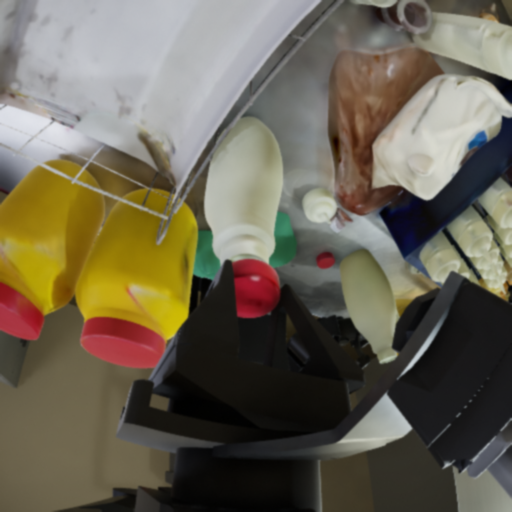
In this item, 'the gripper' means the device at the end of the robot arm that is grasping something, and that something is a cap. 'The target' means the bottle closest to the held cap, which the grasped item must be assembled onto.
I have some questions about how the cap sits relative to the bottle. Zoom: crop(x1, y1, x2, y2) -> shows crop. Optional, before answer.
crop(210, 220, 310, 320)
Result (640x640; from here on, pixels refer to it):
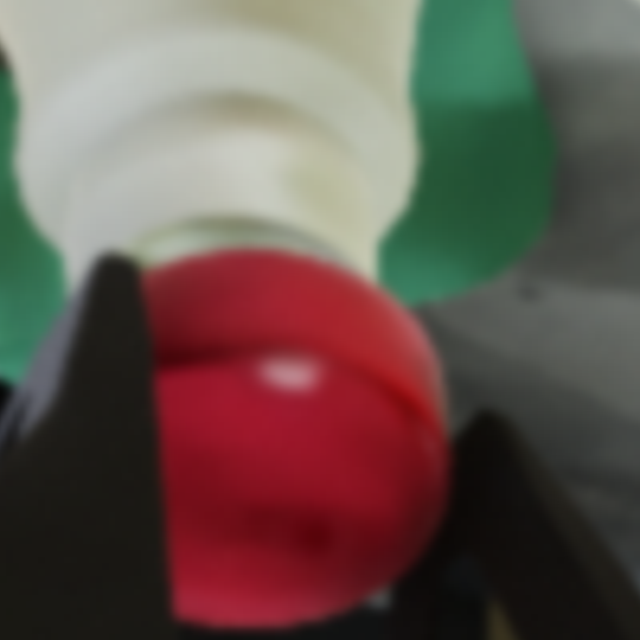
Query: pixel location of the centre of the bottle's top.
(223, 323)
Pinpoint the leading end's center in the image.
(248, 403)
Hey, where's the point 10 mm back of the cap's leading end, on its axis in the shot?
(249, 473)
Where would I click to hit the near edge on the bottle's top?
(217, 218)
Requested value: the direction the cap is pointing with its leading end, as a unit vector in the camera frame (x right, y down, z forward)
[-0.03, -0.58, 0.81]
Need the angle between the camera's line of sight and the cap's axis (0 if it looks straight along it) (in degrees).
41°
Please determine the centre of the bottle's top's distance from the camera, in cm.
17.9 cm
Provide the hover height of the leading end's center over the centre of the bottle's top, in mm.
13.7 mm
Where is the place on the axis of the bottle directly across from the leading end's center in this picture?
(228, 429)
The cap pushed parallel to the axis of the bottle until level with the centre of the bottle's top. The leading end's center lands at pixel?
(242, 297)
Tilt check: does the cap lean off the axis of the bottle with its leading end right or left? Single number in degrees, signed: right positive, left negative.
+2
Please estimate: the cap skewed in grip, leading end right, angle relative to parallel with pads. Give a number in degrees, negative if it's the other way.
0
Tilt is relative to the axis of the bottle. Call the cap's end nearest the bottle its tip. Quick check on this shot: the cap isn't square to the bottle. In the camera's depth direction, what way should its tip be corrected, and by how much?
Toward the camera, 12°
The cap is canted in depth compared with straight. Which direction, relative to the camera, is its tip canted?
Away from the camera
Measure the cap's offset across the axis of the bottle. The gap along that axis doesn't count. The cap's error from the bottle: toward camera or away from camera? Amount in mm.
Toward camera, 4.2 mm.
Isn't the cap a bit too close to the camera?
Yes
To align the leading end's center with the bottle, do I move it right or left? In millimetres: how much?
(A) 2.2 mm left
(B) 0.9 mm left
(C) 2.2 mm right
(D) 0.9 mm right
A
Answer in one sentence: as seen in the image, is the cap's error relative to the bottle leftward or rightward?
Its error is rightward.
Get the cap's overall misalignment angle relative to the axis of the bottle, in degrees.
12°
